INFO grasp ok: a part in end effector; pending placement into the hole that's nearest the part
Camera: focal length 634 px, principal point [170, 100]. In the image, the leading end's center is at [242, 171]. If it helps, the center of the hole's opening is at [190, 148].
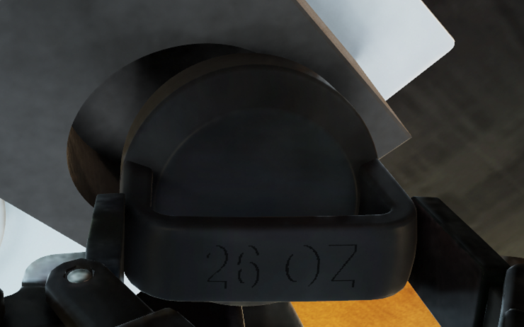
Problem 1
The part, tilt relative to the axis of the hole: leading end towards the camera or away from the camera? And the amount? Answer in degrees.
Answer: 22 degrees away
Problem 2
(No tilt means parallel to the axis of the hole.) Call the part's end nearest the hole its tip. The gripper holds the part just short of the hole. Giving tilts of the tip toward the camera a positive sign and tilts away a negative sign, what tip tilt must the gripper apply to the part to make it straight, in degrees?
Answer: +22°
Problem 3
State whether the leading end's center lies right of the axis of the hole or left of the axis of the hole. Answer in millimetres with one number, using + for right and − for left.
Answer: 13
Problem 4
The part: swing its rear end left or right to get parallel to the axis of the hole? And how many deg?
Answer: 1 degree right
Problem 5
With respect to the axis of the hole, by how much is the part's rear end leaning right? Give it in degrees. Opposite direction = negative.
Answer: -1
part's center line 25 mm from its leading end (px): [256, 207]
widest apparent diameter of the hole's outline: 245 px
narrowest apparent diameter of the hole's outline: 181 px
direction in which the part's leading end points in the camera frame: [-0.04, -0.28, 0.96]
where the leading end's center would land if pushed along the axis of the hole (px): [231, 142]
